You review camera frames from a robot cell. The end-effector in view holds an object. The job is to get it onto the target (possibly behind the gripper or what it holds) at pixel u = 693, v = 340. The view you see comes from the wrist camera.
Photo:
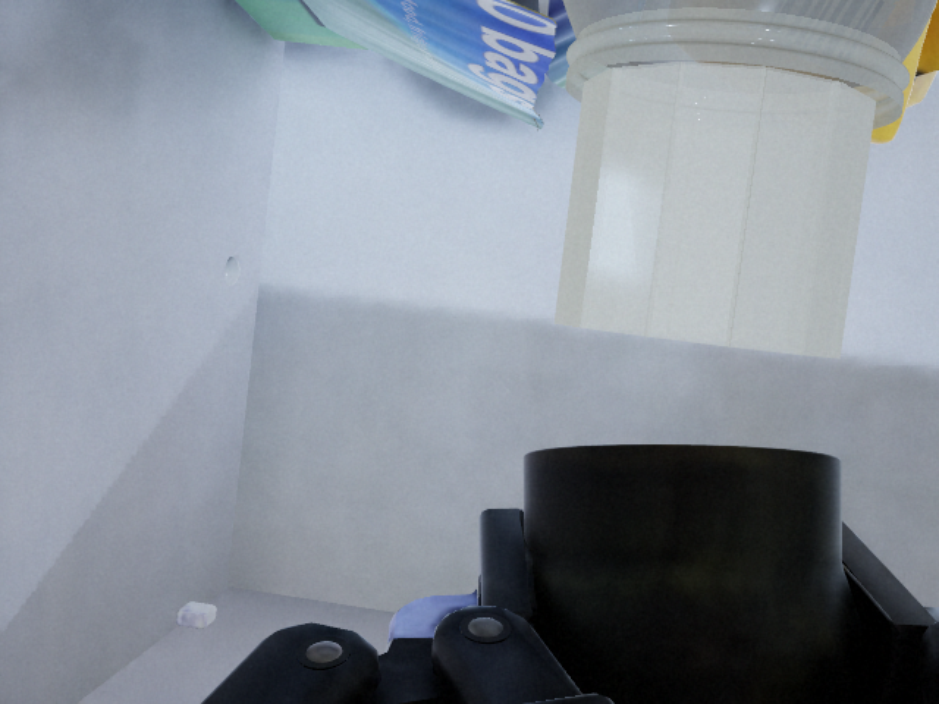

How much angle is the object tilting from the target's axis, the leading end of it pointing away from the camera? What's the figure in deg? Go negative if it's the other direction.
+12
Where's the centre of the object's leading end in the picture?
(678, 457)
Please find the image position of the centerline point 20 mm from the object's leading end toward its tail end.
(680, 592)
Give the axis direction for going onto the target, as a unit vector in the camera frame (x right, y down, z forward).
[0.12, -0.99, -0.06]
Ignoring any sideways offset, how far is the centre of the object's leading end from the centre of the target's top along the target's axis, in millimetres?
17.9 mm
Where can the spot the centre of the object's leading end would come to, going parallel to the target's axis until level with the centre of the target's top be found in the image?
(693, 340)
